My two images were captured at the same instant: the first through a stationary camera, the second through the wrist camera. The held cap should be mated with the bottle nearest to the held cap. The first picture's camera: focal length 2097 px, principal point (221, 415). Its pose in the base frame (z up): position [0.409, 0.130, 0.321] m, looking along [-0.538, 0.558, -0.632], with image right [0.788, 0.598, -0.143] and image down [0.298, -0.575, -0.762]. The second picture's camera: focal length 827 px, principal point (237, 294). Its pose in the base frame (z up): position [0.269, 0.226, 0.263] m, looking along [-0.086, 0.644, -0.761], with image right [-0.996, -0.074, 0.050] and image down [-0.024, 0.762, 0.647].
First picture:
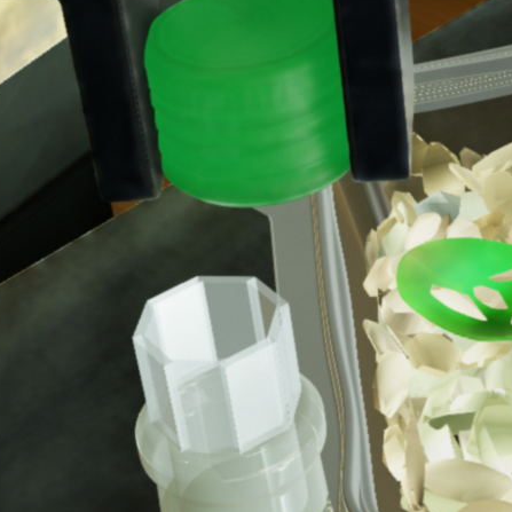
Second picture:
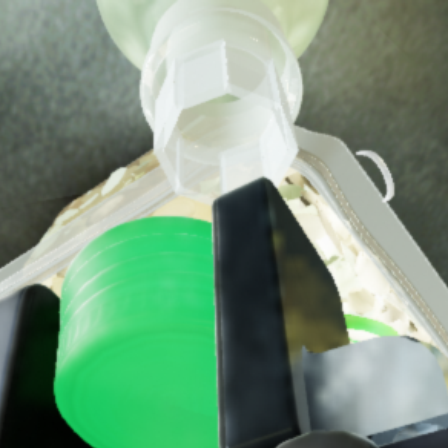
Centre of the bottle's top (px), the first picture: (210, 320)
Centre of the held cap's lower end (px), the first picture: (266, 157)
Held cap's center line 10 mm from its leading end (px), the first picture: (254, 84)
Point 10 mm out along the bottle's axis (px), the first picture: (198, 256)
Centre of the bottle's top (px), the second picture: (226, 150)
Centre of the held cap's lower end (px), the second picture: (167, 290)
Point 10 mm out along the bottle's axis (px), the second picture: (229, 189)
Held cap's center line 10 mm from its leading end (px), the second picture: (169, 348)
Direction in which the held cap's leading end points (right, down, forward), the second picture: [-0.08, -0.67, 0.74]
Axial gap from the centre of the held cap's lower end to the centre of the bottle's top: 22.8 mm
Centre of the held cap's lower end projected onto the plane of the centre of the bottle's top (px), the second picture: (169, 188)
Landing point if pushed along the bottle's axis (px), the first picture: (289, 308)
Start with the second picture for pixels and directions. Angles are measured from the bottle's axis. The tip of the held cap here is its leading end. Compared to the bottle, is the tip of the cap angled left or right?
Left.
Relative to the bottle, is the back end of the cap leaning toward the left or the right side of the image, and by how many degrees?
Toward the right side, 2 degrees
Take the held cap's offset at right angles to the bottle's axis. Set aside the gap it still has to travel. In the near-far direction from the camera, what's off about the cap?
It's too far from the camera.
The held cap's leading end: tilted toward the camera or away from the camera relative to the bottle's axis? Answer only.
Toward
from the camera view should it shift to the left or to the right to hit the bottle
to the right
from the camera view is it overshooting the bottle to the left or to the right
to the left
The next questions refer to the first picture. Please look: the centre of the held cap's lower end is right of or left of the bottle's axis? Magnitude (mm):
10.2 mm right
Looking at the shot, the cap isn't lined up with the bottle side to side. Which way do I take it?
Left
